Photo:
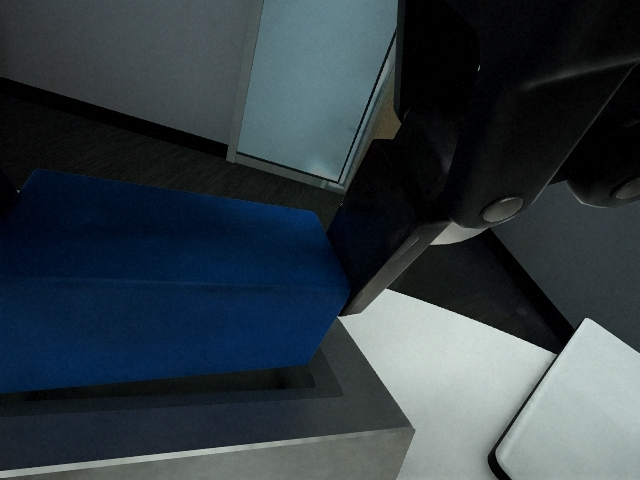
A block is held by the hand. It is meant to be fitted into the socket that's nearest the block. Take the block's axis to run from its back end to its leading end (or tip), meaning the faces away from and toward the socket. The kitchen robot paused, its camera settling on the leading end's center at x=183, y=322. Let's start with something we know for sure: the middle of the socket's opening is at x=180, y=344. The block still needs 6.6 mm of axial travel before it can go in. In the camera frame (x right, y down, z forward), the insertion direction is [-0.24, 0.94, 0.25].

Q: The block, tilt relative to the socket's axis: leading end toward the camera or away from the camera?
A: Away
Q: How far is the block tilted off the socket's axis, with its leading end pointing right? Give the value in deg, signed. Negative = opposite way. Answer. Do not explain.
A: -2
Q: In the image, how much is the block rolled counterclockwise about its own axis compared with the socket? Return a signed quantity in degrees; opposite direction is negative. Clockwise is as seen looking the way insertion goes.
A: 6
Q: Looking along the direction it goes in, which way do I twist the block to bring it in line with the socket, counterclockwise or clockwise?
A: Twist it 6° clockwise.
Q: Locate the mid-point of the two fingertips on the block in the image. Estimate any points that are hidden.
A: x=197, y=292
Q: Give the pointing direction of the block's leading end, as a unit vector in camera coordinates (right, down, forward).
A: [-0.37, 0.76, 0.54]
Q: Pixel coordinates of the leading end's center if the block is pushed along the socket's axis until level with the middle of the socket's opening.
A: x=180, y=345
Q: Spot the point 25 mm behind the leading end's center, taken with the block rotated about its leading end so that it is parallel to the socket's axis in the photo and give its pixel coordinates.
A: x=198, y=225
